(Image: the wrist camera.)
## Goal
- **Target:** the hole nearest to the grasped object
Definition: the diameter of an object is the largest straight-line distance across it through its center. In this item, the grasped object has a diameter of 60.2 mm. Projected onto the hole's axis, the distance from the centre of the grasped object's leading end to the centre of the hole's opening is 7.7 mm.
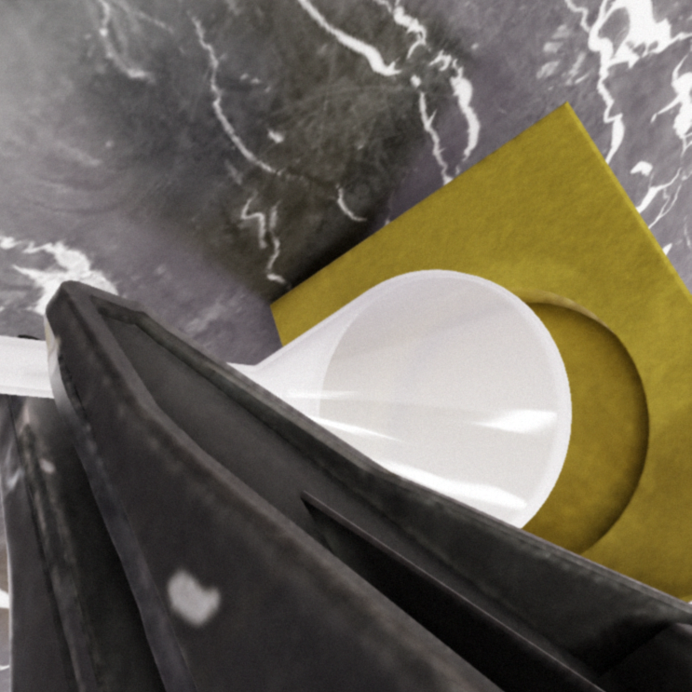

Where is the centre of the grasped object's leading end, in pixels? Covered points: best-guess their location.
(429, 411)
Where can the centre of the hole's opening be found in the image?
(493, 425)
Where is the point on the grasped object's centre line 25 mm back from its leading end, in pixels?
(365, 404)
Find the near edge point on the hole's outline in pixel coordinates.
(639, 481)
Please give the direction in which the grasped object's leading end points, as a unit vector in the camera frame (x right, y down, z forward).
[0.58, 0.12, 0.81]
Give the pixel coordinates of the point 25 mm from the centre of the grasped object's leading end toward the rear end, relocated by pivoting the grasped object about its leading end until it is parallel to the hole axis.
(369, 389)
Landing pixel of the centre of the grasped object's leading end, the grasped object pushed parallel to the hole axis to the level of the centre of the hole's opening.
(445, 417)
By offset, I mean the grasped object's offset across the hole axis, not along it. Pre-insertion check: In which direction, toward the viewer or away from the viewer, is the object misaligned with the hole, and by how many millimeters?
Away from the viewer, 11.2 mm
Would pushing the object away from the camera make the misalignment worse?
Yes
